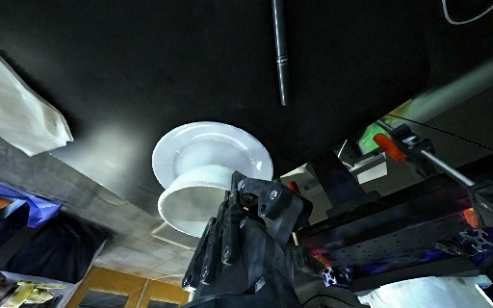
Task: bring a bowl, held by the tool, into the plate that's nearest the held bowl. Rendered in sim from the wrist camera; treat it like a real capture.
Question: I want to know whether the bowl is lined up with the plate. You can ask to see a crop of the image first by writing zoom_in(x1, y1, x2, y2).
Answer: zoom_in(80, 50, 310, 280)
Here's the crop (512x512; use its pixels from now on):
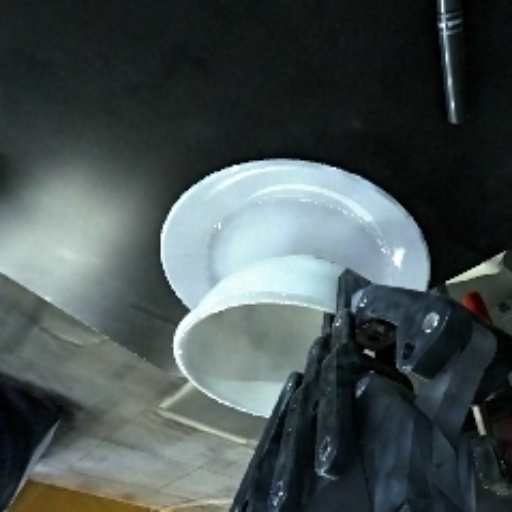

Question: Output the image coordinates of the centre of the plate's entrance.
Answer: [300, 280]

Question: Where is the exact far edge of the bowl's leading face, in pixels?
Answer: [302, 321]

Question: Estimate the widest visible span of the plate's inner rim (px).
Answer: 255

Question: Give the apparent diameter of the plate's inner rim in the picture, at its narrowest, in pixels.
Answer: 179

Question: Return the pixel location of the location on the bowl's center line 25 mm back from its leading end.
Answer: [301, 318]

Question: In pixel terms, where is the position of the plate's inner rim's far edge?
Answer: [288, 351]

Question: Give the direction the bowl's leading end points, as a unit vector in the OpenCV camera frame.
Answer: [0.02, -0.62, 0.79]

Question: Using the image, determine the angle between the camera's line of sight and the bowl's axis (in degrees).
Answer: 49

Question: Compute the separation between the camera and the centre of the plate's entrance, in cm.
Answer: 26.3 cm

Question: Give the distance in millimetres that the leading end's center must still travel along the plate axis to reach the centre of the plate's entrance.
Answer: 5.9 mm

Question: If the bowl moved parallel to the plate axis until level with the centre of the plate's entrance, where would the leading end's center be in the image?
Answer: [308, 284]

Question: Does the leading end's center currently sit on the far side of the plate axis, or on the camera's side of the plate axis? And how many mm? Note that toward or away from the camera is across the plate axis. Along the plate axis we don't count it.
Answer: Can't tell exactly from this view: somewhere between 3.0 mm to the camera's side and 7.0 mm to the far side. I'd look again from closer, or from another side.
